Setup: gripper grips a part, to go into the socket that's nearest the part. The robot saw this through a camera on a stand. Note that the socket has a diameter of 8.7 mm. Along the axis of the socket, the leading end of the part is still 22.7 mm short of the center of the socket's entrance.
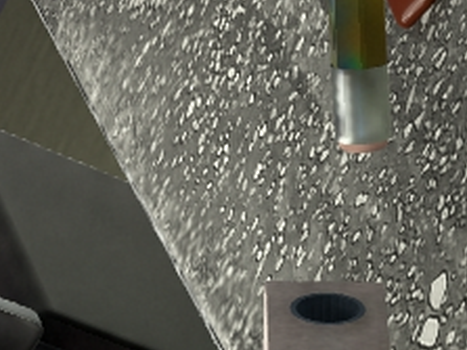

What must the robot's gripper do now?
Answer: Tilt the part's tail end 5° right and 9° towards the camera, pivoting on its leading end. Shift the part 4.2 mm left and 1.5 mm towards the camera. Then slide it straight in.
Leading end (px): [364, 149]
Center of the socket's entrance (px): [327, 308]
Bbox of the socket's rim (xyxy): [295, 295, 360, 322]
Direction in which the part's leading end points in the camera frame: [0.06, 0.95, 0.31]
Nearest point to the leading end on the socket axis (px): [332, 152]
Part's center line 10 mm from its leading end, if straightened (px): [366, 78]
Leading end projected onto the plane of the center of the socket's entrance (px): [358, 305]
